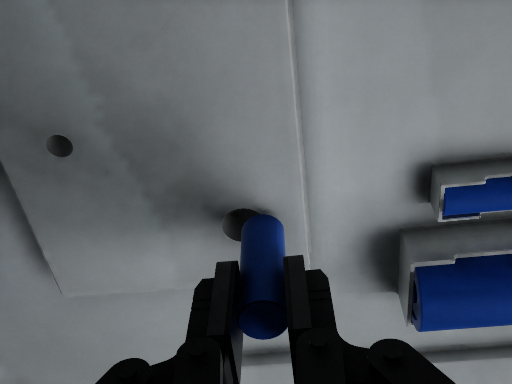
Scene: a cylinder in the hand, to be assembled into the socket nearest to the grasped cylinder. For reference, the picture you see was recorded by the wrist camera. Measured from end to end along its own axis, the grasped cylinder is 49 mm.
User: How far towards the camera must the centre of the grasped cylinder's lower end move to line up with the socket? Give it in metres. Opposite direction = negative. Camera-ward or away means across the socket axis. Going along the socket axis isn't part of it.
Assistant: 0.0000
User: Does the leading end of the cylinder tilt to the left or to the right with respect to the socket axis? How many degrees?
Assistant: 1° right
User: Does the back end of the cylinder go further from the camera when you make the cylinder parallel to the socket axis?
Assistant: yes
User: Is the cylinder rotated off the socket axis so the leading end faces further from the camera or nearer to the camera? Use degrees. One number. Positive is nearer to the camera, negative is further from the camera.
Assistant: -8
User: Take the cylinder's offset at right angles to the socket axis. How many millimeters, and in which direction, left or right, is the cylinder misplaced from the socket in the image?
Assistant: 7.3 mm, right
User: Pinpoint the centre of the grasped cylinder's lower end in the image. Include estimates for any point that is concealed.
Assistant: [262, 231]
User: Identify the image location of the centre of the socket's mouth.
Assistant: [243, 225]
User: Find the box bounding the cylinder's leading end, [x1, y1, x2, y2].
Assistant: [241, 213, 284, 248]
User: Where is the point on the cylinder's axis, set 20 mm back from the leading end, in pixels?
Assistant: [263, 263]
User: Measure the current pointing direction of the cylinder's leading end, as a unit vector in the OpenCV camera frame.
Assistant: [0.01, -0.51, 0.86]
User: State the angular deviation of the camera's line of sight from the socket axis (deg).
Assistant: 41
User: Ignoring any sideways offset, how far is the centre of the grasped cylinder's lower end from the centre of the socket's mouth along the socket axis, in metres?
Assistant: 0.0034 m
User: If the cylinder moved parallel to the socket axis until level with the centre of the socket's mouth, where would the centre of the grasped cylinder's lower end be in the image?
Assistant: [262, 225]
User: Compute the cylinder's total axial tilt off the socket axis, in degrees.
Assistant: 8
